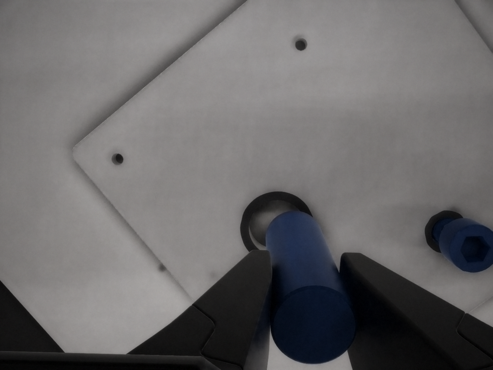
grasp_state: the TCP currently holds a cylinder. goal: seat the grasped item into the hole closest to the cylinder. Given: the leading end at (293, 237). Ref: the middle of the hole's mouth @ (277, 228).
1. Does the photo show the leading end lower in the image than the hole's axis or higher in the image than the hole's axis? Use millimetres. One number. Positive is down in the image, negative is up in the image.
+2
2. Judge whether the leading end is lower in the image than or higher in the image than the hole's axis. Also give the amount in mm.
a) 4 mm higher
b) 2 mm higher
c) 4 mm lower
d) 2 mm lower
d
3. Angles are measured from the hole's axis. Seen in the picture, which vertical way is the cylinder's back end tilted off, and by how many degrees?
Down, 5°
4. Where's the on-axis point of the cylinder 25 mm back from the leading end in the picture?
(302, 271)
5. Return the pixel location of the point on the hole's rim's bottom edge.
(276, 256)
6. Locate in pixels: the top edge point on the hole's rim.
(277, 199)
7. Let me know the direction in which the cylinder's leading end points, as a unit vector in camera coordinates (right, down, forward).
[0.01, -0.22, 0.98]
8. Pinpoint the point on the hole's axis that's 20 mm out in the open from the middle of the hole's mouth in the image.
(280, 246)
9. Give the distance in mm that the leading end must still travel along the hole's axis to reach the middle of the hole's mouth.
Unclear from nearly end-on: about 0 to 14 mm. A look from the side would help.
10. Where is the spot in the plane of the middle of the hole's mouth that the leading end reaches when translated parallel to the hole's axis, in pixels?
(292, 233)
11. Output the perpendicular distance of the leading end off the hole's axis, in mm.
5
